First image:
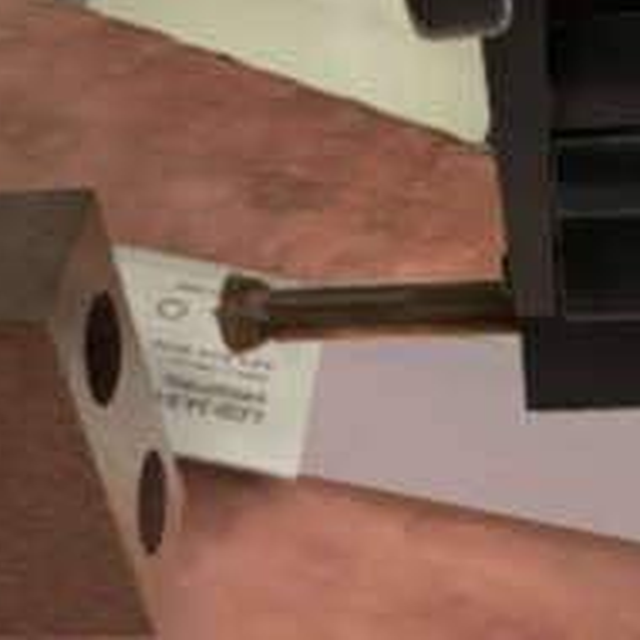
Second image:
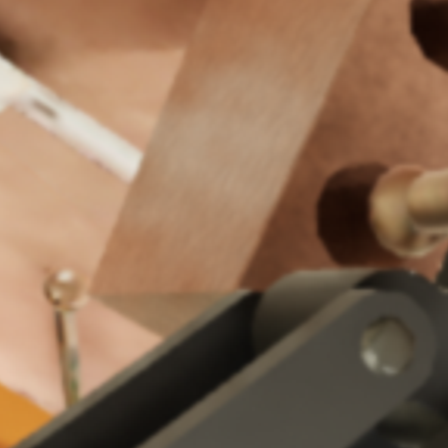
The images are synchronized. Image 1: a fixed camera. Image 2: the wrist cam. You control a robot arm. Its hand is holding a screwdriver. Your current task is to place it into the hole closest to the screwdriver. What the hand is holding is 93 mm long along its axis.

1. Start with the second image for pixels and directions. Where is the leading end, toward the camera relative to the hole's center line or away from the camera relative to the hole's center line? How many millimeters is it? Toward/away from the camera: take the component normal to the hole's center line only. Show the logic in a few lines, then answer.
The second image: leading end at [404, 211], hole at [368, 218]
The first image: leading end at [225, 313], hole at [103, 348]
Let g be the gap along the axis, d the offset away from the second image's camera, and s the offset downward in the second image
s ≈ -0.2 mm
In the second image it looks 3.2 mm out along the axis: 0.49 g + 0.87 d = 3.2
In the first image it looks 11.7 mm out along the axis: 0.95 g - 0.05 d - 0.31 s = 11.7
Solving: g = 12.1 mm, d = -3.1 mm
So: toward, 3.1 mm
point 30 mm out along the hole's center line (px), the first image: [408, 339]
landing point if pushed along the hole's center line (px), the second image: [339, 220]
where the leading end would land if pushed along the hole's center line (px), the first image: [106, 317]

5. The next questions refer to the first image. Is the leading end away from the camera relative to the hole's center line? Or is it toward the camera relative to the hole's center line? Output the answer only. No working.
away

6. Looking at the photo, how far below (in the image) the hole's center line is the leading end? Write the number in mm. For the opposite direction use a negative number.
-3.0

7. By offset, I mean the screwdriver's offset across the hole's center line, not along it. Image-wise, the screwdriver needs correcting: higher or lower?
Lower
